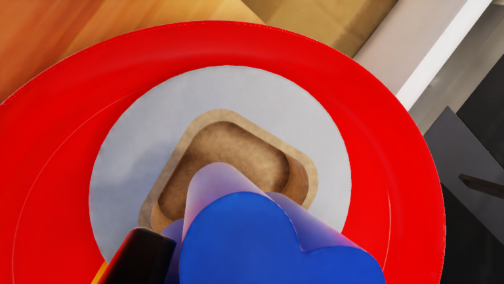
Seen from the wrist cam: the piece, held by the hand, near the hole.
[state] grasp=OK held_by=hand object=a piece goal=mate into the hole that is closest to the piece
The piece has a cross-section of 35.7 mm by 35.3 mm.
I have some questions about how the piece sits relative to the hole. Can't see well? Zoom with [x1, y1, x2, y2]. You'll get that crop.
[80, 4, 360, 284]
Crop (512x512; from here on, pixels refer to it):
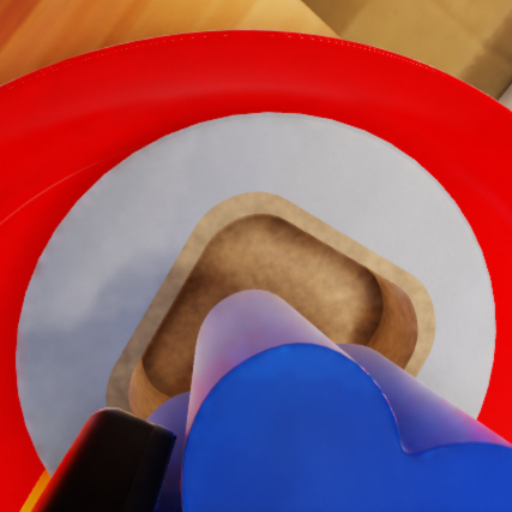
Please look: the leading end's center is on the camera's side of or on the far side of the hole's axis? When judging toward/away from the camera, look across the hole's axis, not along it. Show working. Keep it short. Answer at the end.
Leading end at (272, 421), hole at (282, 361)
Gap along the axis ≈ 3.1 mm
Pushed straight in, it lands at (270, 412)
Its miss has a component of 43.6 px away from the camera
Scale that way ≈ 5.63 px/mm
Offset = 43.6 / 5.63 = 7.7 mm
Answer: Far side
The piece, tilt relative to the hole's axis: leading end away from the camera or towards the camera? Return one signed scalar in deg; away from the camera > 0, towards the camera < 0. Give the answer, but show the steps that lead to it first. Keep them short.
If it were straight, the piece would be seen about 29° from end-on
It's seen about 22° from end-on
Its back end leans 29 - 22 = 7° towards the camera, so its leading end points away from the camera
Answer: 7
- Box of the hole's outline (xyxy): [104, 191, 439, 508]
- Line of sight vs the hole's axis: 23 degrees
